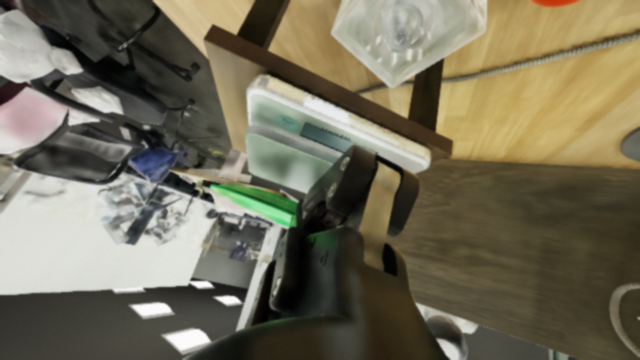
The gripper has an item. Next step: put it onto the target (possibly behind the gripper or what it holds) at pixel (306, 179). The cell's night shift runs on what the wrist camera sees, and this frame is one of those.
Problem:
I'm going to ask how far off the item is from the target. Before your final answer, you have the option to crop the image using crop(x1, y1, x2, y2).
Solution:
crop(190, 10, 470, 290)
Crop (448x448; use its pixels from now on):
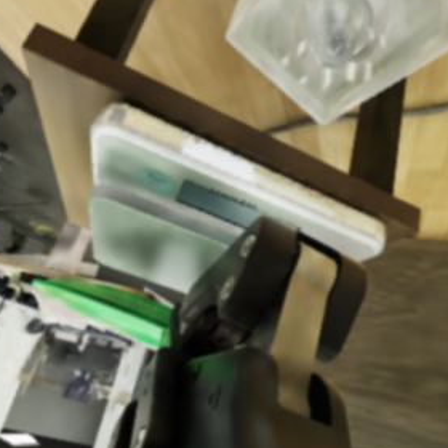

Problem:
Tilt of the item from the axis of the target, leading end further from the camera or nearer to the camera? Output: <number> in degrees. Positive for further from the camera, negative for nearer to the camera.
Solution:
0

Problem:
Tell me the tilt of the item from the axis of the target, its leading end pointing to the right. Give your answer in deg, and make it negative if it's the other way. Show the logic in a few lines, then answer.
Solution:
Leading end at (165, 320)
10 mm back along its center line: (160, 333)
If it were straight, that would be at (161, 333)
The difference has a component of 1.5 px to the left
At about 1.4 px/mm, that's 1.5 / 1.4 = 1.1 mm
Its back end leans asin(1.1 / 10) = 6° that way, so its leading end points to the right
=> 6

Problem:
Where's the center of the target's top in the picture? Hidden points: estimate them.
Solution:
(186, 271)

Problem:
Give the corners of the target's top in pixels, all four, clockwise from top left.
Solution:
(85, 191), (328, 286), (237, 311), (93, 261)

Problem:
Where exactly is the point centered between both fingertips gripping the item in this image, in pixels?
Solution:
(186, 323)

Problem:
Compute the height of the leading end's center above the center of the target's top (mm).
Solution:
43.0

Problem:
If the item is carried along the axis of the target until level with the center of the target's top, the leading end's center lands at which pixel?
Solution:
(183, 266)

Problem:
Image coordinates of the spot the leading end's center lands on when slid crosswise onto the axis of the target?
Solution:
(170, 323)
